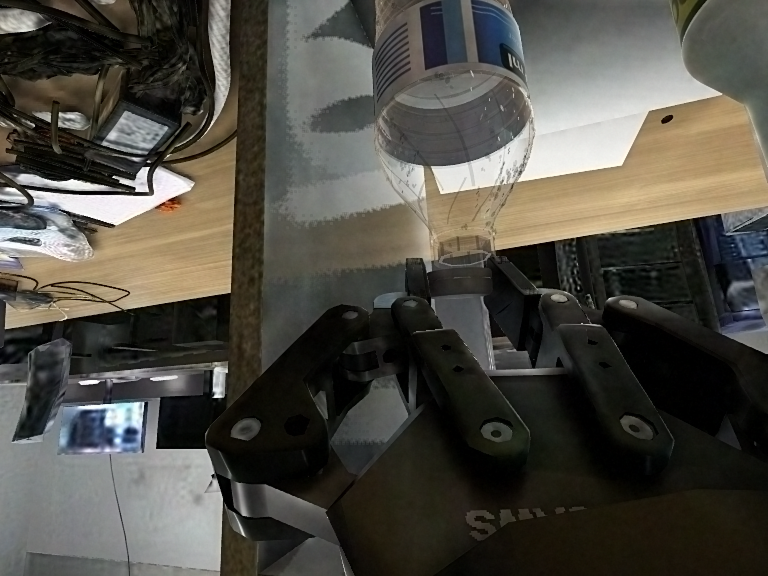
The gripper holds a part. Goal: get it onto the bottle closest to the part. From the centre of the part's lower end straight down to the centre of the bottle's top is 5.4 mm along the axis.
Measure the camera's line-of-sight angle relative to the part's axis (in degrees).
83 degrees

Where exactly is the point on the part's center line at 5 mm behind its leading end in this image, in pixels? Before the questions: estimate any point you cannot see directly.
(458,285)

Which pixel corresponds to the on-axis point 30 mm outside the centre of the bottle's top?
(472,333)

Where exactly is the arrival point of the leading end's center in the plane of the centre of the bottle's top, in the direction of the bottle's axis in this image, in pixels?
(455,259)

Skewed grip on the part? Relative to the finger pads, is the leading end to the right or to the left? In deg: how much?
left, 1 degree

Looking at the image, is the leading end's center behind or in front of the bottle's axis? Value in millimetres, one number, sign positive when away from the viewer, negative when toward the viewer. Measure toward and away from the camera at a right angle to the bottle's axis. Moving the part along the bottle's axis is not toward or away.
0

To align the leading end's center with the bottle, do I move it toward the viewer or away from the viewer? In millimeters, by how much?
0 mm

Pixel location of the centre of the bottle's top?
(464,258)

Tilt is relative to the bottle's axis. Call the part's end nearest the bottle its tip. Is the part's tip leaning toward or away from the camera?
It's leaning toward the camera.

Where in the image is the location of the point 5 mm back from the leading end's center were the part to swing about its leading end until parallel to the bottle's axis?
(458,284)

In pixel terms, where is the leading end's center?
(457,272)
